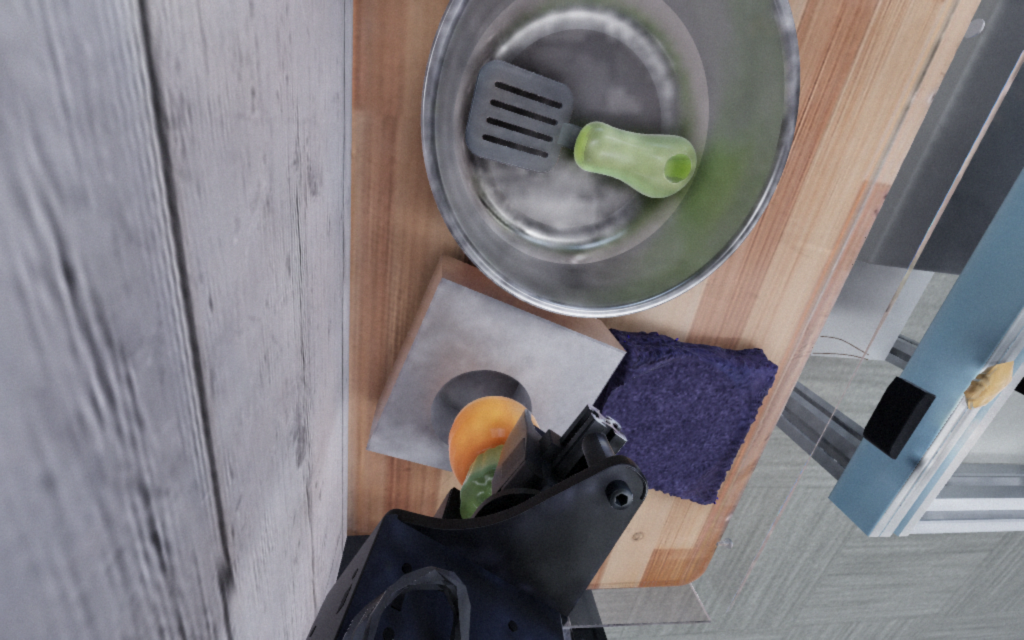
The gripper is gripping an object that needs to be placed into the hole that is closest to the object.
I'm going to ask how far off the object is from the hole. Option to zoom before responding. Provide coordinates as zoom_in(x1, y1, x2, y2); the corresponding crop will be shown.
zoom_in(380, 320, 570, 510)
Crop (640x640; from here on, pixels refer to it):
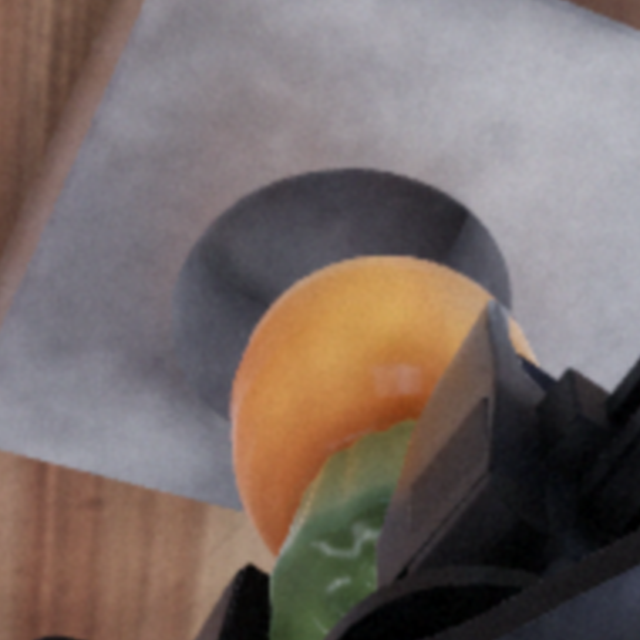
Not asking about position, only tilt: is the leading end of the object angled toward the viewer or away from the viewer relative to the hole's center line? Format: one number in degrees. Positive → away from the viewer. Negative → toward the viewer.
8
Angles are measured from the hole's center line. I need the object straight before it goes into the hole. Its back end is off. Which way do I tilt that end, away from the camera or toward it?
Away from the camera.
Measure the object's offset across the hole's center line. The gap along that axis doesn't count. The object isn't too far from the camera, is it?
Yes, it is.
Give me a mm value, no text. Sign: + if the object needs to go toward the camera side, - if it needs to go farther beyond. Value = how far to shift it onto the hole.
9
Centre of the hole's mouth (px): (344, 316)
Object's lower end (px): (381, 377)
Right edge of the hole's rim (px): (514, 287)
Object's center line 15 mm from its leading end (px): (394, 445)
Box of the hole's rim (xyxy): [170, 168, 510, 450]
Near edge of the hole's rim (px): (321, 168)
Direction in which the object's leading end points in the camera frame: [-0.14, -0.29, 0.95]
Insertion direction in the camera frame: [-0.15, -0.41, 0.90]
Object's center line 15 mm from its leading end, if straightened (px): (394, 459)
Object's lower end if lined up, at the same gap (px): (345, 325)
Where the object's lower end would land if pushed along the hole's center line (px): (380, 368)
